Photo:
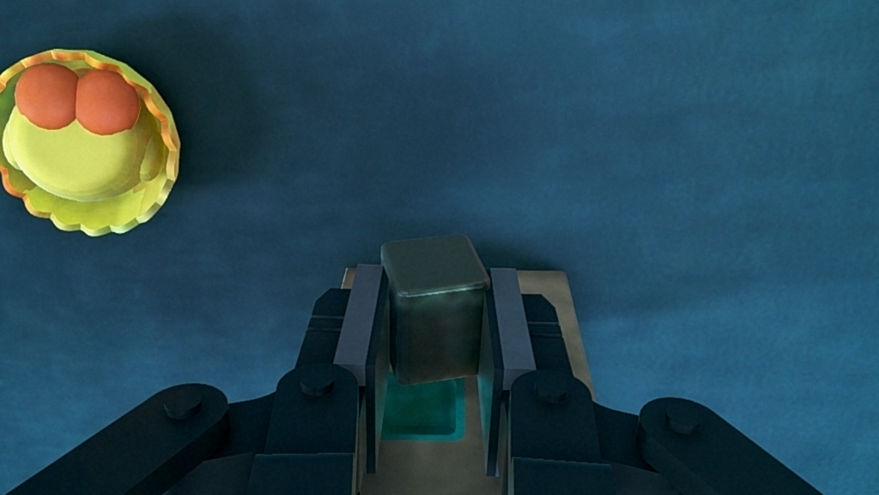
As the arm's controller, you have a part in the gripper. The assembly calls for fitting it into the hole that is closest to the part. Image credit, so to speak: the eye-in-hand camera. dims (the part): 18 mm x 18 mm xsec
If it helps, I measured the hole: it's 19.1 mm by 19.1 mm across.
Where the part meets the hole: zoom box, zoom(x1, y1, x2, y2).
zoom(290, 190, 550, 450)
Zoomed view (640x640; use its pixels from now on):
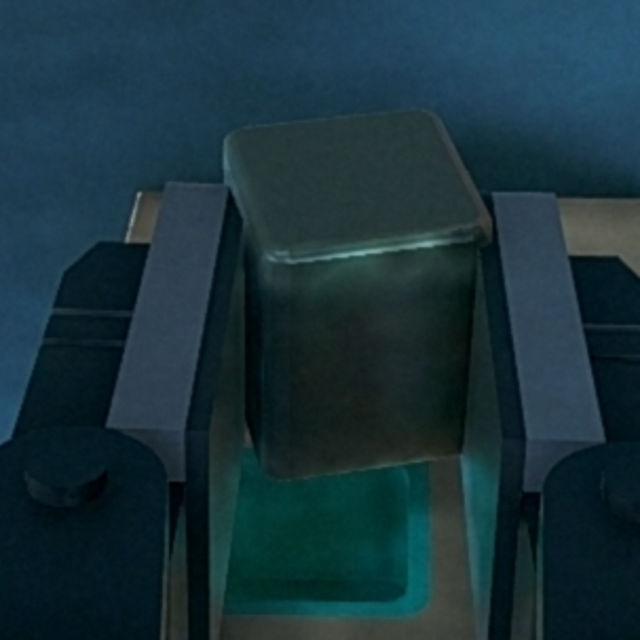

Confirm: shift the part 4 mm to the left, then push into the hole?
No. Swing the part's tail end 6 degrees further from the camera, pivoting on its leading end. Twist it 15 degrees clockwise, as seen from its tail end. Then make that move, and guide it straight in.

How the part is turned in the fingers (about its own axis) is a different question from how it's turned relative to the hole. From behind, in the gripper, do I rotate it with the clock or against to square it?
with

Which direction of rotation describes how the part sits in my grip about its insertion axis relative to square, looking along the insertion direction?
Counterclockwise

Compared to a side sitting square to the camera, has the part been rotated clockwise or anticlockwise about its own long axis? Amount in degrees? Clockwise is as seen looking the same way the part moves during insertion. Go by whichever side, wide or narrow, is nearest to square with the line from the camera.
15 degrees anticlockwise
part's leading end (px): (347,401)
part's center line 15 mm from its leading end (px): (352,256)
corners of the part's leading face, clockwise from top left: (221,349), (423,322), (481,457), (263,490)
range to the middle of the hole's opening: 17.4 cm
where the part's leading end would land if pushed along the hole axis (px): (347,526)
